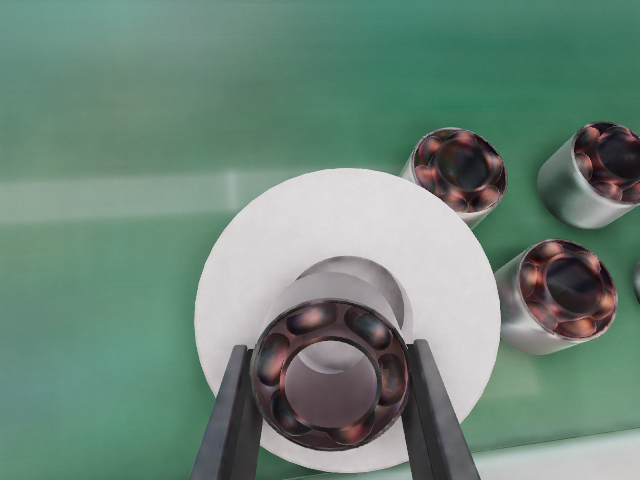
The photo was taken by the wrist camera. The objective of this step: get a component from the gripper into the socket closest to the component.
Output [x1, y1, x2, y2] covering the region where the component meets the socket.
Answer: [170, 190, 460, 480]
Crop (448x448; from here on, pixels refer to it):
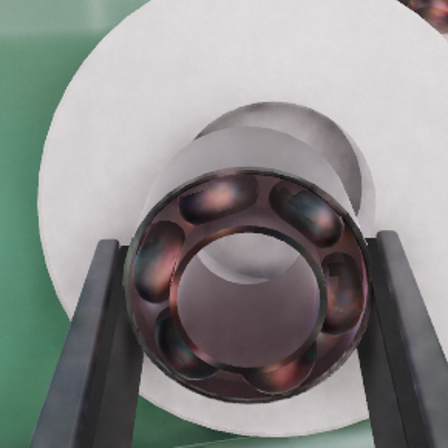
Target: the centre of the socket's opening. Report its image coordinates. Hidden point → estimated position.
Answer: [273, 203]
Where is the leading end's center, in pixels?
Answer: [247, 227]
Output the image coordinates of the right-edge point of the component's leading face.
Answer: [352, 227]
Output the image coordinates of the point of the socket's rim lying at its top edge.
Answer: [273, 101]
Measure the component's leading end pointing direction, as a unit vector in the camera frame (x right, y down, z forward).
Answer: [0.02, -0.16, 0.99]
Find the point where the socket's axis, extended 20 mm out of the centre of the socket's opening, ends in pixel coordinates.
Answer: [276, 221]
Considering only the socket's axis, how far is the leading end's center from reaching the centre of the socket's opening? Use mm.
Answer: Hard to tell when looking along the axis: probably 1 to 21 mm. A look from the side would settle it.
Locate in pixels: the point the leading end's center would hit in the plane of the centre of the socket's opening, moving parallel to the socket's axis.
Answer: [247, 222]
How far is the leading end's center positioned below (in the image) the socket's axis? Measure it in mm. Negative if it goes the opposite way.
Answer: +4.1
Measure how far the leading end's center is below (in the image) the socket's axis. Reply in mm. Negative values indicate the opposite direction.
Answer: +4.1
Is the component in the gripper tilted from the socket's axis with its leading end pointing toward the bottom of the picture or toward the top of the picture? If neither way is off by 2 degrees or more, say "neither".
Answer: Up
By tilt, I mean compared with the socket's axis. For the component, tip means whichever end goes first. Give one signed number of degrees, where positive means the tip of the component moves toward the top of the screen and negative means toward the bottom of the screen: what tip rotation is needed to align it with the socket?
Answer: -8.1
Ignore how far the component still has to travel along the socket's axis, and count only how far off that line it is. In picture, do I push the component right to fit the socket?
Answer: Yes
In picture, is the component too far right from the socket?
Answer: No
